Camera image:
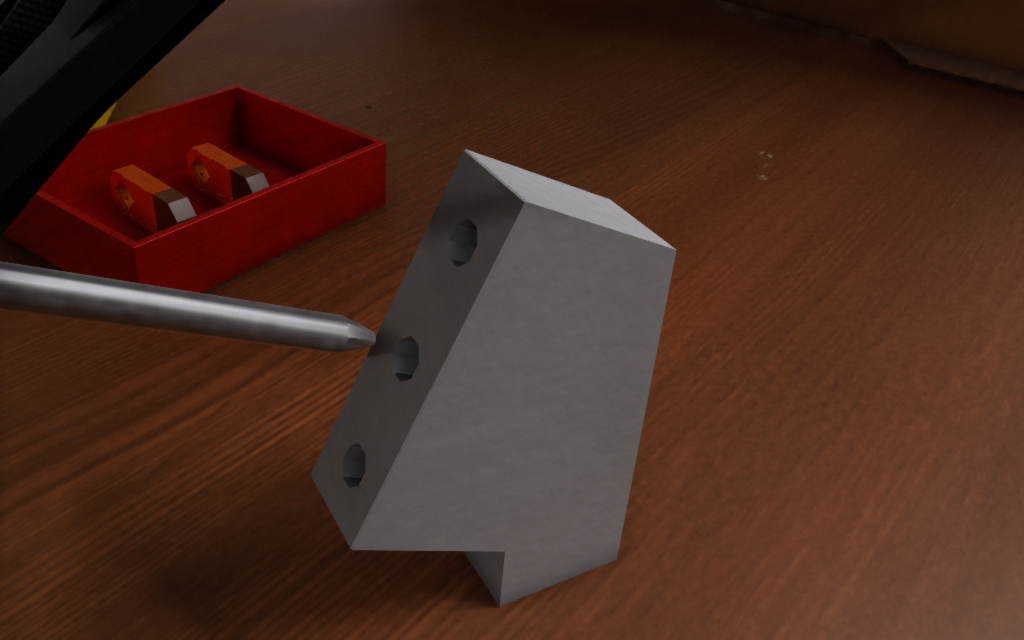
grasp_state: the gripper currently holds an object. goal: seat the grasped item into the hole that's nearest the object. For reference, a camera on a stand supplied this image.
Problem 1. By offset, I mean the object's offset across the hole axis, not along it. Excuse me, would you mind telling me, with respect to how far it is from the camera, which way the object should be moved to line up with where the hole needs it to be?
Farther from the camera

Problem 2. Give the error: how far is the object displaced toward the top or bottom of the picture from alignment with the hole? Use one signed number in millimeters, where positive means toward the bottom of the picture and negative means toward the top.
-3 mm

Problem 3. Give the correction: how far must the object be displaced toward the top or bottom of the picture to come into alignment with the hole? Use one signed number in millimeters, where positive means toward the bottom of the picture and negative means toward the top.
+3 mm

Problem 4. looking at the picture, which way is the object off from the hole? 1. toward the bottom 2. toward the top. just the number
2
